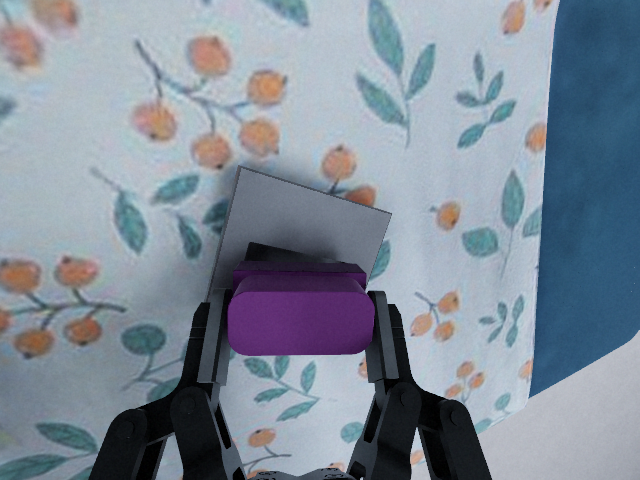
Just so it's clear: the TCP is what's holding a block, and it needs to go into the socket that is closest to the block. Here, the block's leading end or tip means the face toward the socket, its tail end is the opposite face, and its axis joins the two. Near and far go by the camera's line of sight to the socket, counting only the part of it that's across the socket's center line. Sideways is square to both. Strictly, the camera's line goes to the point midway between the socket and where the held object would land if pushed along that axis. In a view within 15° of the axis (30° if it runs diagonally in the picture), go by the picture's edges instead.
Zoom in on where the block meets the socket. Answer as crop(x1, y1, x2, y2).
crop(170, 180, 390, 400)
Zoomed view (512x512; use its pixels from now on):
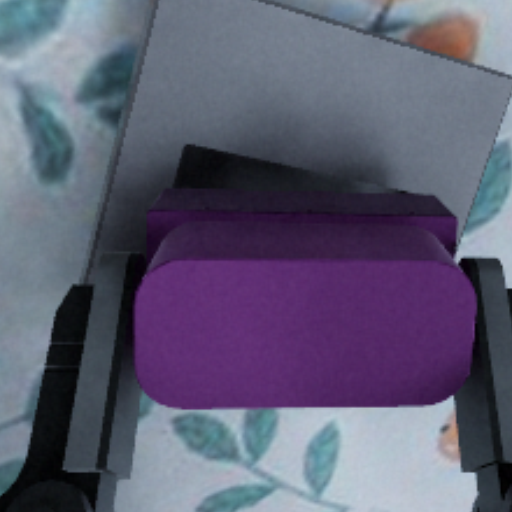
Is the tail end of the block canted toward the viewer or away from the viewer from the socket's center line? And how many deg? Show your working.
Leading end at (300,257)
30 mm back along its center line: (306,309)
If it were straight, that would be at (336,321)
The difference has a component of 24.3 px toward the viewer
At about 4.4 px/mm, that's 24.3 / 4.4 = 5.5 mm
Its tail end leans asin(5.5 / 30) = 11° that way, so its leading end points away from the viewer
Final answer: 11° toward
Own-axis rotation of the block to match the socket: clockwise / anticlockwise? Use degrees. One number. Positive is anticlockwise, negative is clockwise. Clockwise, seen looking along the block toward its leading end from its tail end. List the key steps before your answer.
Across its leading end, its midline runs from (161,255) to (432,259)
Matched to the socket, that would run from (165,223) to (426,288)
So it's rolled about 14° anticlockwise
Final answer: -14
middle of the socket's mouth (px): (298,236)
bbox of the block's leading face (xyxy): [160, 187, 437, 321]
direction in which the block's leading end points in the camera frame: [-0.11, -0.16, 0.98]
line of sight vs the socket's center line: 27°
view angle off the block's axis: 19°
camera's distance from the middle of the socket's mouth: 16.8 cm
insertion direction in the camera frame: [-0.31, -0.25, 0.92]
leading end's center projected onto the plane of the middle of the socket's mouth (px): (290,240)
